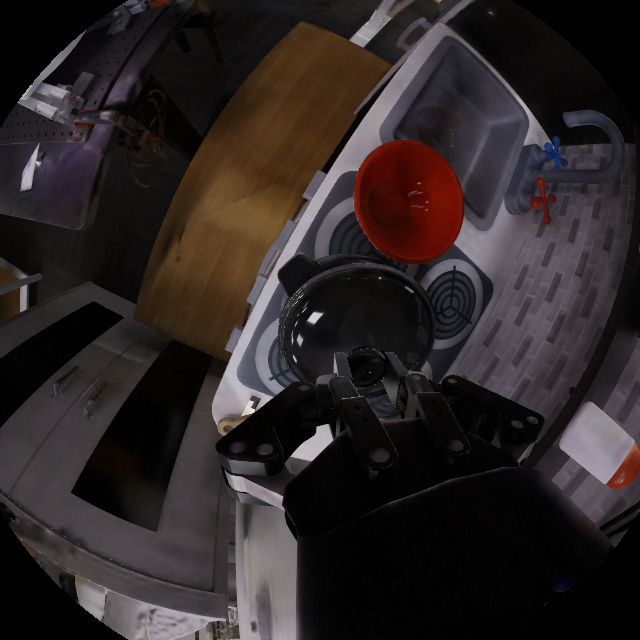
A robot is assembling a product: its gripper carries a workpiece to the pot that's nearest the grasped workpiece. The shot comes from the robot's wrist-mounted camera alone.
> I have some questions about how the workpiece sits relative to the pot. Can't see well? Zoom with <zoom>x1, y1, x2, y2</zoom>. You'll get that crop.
<zoom>190, 190, 480, 480</zoom>
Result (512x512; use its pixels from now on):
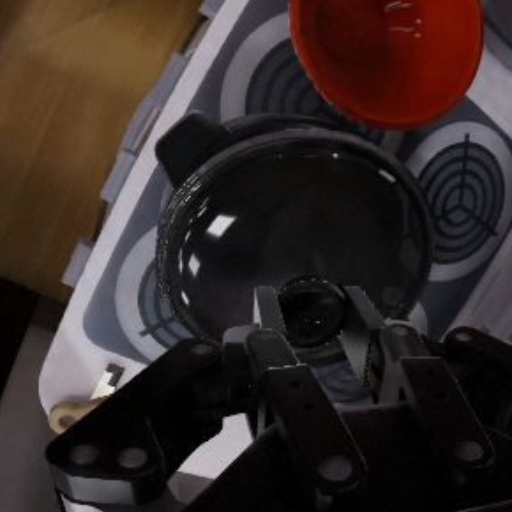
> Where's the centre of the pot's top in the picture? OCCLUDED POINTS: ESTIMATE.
[287, 248]
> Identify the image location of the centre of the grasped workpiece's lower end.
[298, 263]
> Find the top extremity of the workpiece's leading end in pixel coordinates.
[311, 127]
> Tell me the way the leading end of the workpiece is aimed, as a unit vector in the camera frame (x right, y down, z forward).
[0.00, -0.53, 0.85]
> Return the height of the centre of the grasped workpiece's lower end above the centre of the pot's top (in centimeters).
1.89 cm
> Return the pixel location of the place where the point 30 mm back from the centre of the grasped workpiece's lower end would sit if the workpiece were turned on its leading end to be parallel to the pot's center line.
[324, 296]
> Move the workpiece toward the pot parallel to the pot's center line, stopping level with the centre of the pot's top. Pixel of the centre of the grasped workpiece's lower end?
[285, 247]
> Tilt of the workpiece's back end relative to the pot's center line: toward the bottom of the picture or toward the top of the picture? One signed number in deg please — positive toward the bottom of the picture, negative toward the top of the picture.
12
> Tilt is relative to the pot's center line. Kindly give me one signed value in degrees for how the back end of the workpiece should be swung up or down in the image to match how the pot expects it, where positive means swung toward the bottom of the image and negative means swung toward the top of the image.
-12°
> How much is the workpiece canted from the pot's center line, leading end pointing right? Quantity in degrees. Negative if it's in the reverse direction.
10
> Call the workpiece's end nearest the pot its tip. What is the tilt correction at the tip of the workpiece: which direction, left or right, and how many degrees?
Left, 10°
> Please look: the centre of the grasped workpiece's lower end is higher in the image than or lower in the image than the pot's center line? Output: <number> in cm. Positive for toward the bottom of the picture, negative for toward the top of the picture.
-0.10
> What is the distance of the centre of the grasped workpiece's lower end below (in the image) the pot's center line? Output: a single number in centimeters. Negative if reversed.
-0.10
